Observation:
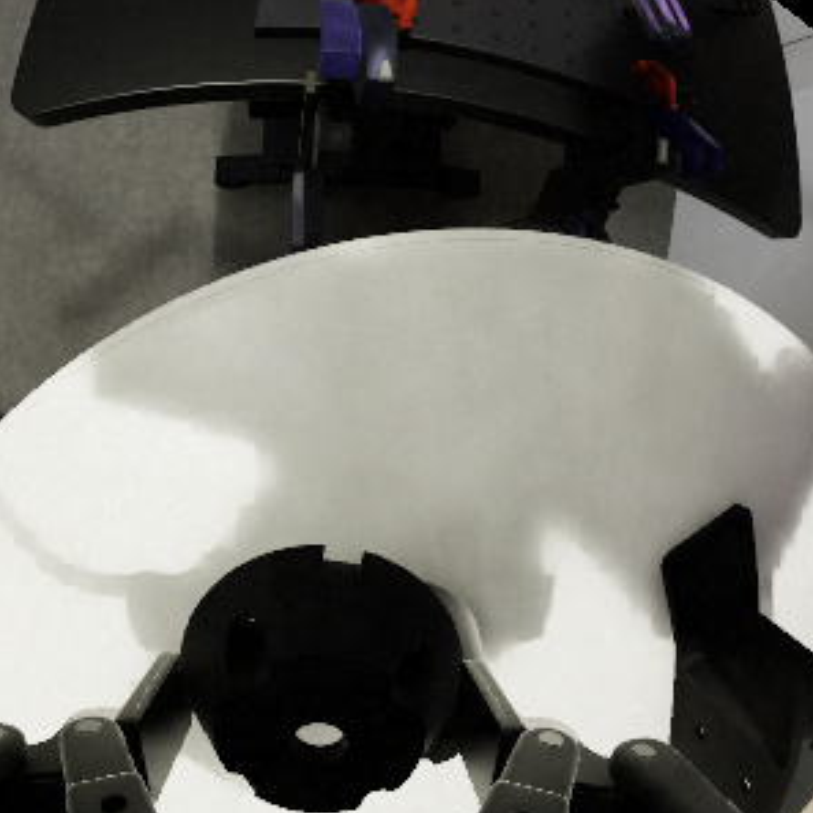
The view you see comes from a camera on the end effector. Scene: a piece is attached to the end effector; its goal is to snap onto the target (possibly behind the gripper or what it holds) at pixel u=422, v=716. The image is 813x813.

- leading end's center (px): (320, 681)
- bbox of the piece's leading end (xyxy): [180, 546, 462, 780]
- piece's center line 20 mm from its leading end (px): (319, 731)
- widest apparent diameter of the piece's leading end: 283 px
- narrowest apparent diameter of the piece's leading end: 235 px
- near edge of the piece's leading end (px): (278, 549)
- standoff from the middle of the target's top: 14.9 mm
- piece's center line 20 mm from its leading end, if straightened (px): (327, 731)
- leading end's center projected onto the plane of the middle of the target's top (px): (316, 650)
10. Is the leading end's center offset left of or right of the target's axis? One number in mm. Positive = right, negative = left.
-25.1
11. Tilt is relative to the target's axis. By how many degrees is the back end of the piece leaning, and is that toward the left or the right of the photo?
5°, toward the left.
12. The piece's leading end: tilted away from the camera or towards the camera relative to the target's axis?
away
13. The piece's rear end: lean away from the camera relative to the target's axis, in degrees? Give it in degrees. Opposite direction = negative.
-2
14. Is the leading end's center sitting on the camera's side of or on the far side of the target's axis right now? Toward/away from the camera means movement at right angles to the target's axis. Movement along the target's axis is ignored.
camera's side
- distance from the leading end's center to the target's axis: 42.7 mm
